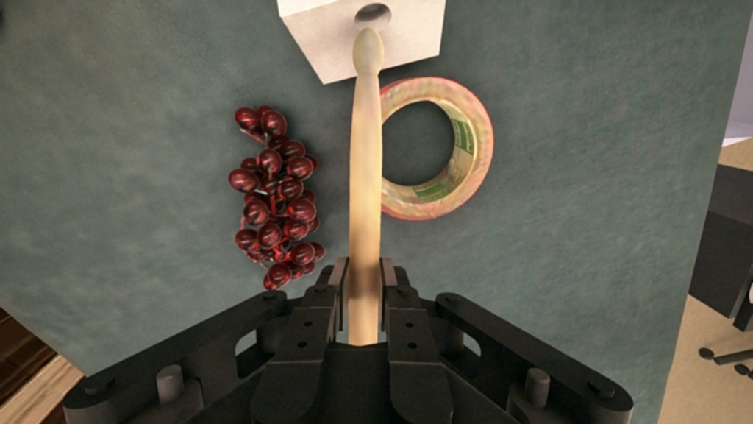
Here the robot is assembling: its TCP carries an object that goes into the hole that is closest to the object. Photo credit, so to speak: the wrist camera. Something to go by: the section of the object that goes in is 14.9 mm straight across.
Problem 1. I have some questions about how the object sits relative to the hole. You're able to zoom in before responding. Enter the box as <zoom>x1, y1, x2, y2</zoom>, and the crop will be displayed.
<zoom>260, 0, 450, 190</zoom>
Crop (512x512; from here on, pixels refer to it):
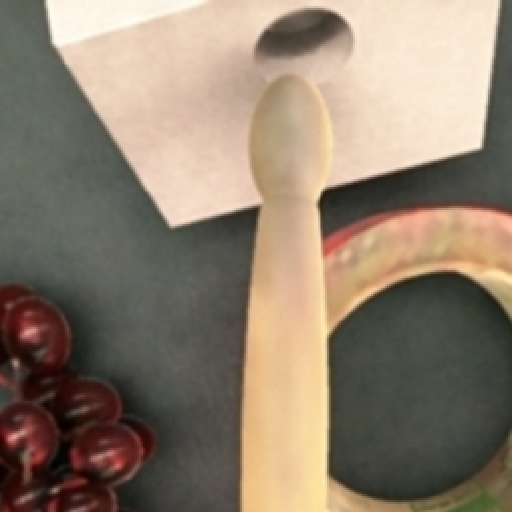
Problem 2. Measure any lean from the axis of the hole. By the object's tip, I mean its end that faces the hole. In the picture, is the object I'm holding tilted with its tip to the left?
No
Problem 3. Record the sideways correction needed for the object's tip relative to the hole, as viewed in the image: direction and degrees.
Left, 13°
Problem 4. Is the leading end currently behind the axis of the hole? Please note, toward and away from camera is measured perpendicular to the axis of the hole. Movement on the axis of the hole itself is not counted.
No
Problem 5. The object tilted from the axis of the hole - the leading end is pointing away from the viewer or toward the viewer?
Toward
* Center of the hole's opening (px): (304, 51)
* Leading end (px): (291, 76)
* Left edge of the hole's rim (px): (254, 64)
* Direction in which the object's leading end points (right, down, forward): [0.02, -0.99, -0.17]
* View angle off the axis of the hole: 51°
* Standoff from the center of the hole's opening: 0.46 cm
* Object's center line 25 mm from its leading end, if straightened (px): (316, 209)
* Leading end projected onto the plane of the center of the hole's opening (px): (287, 52)
